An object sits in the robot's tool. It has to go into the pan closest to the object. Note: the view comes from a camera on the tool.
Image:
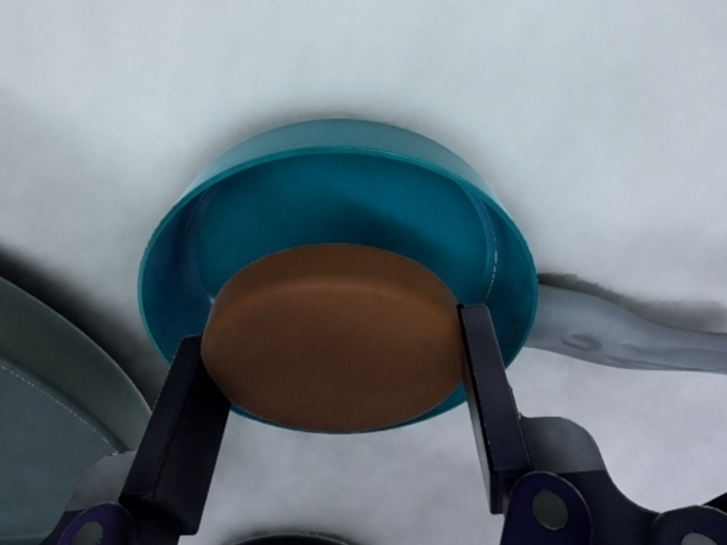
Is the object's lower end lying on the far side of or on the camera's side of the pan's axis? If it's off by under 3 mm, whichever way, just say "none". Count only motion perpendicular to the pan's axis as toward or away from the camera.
camera's side
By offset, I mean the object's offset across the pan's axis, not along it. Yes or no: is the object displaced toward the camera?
Yes
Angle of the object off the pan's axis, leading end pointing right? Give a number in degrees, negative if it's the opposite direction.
-1
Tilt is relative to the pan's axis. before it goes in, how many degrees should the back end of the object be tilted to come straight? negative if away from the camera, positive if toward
+6°
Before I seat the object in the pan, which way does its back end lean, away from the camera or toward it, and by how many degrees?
Away from the camera, by 6 degrees.
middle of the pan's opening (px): (341, 325)
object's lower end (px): (337, 328)
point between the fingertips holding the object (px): (339, 326)
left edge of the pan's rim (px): (146, 320)
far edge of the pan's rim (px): (336, 432)
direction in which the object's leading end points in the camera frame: [-0.03, -0.64, 0.77]
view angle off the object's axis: 54°
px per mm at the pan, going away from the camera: 2.4
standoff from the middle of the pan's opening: 8.5 mm
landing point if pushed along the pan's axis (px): (338, 305)
